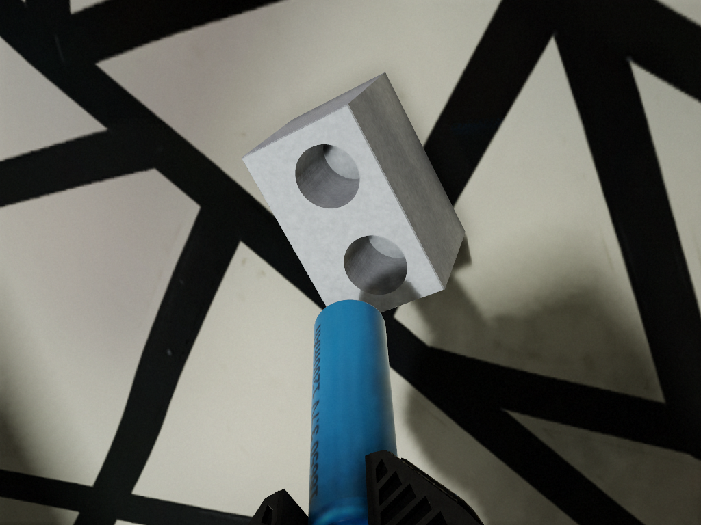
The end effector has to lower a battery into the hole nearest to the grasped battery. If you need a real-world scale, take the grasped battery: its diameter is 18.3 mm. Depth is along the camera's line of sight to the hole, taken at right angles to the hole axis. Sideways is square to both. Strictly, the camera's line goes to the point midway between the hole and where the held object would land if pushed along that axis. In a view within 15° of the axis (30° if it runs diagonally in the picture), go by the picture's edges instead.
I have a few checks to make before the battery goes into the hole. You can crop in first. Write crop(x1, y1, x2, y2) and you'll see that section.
crop(170, 145, 550, 525)
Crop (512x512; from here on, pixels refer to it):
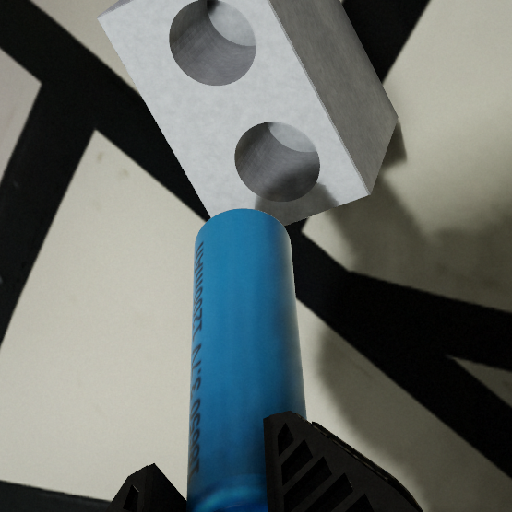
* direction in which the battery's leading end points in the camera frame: [-0.02, -0.55, 0.83]
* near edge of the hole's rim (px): (296, 127)
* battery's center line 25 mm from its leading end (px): (245, 336)
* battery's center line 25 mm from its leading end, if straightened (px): (203, 315)
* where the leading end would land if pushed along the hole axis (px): (284, 168)
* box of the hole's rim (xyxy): [234, 121, 320, 201]
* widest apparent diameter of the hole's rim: 88 px
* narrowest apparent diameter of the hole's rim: 77 px

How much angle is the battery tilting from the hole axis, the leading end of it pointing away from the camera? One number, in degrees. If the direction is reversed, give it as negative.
-1

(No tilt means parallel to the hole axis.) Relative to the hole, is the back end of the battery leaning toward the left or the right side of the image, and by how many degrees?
Toward the right side, 18 degrees
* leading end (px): (242, 245)
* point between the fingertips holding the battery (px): (254, 505)
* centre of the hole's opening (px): (276, 162)
